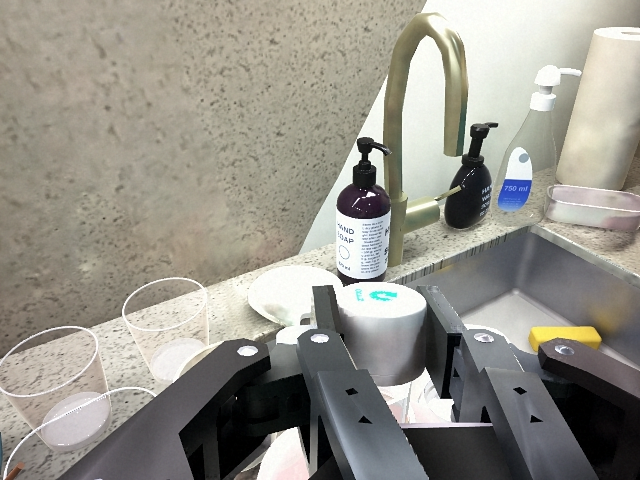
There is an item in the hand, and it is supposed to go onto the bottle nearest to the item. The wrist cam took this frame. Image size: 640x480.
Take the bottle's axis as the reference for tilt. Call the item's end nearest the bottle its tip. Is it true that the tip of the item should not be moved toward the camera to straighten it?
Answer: Yes
